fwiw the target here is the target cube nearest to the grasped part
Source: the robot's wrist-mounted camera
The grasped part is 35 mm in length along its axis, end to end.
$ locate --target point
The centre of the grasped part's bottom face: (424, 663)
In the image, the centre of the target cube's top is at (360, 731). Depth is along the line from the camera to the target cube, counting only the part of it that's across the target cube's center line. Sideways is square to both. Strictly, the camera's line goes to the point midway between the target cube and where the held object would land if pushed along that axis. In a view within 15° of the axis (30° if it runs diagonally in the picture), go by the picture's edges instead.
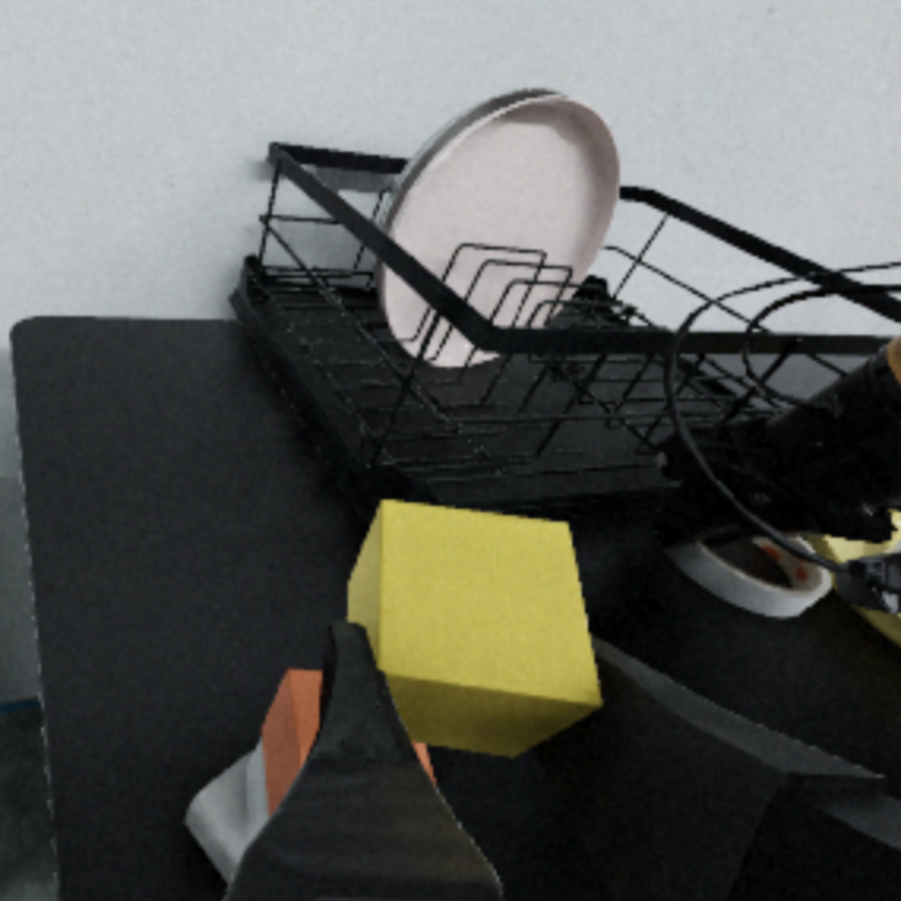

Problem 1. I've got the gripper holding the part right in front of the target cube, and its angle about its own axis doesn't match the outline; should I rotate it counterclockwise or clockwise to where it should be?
Rotate it 10° counterclockwise.
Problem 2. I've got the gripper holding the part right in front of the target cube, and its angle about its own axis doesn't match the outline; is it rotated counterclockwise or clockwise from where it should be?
It's rotated 10° clockwise from where it should be.
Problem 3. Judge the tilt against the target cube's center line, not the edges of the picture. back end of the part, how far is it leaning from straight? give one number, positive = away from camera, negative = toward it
-15°
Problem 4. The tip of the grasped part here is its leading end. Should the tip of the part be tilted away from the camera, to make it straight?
No
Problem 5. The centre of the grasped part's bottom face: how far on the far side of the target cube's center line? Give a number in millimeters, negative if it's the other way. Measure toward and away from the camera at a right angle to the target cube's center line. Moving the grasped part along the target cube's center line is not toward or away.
-0.2
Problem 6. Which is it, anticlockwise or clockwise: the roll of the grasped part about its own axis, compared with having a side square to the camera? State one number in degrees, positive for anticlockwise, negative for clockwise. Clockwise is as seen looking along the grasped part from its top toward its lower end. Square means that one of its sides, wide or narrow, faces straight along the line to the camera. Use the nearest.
+34
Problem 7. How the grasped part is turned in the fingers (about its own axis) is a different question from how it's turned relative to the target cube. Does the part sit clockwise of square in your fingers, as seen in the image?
Yes
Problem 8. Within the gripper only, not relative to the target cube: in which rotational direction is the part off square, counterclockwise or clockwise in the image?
Clockwise
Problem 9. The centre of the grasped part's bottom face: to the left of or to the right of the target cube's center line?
right
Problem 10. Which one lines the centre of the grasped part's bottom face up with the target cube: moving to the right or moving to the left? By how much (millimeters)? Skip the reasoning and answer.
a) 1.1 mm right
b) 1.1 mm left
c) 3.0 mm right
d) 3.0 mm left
d
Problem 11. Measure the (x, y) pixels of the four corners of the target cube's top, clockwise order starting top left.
(287, 666), (406, 674), (443, 804), (304, 800)
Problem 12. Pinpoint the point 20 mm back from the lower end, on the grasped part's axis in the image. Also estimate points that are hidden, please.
(453, 626)
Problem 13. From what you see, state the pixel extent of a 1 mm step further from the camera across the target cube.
3.3
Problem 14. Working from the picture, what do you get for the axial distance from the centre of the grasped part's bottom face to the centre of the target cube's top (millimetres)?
35.7
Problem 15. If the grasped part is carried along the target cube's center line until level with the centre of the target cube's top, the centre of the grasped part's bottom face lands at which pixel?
(369, 739)
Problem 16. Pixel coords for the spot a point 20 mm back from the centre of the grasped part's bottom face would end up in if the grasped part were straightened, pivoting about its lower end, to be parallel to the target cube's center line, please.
(464, 608)
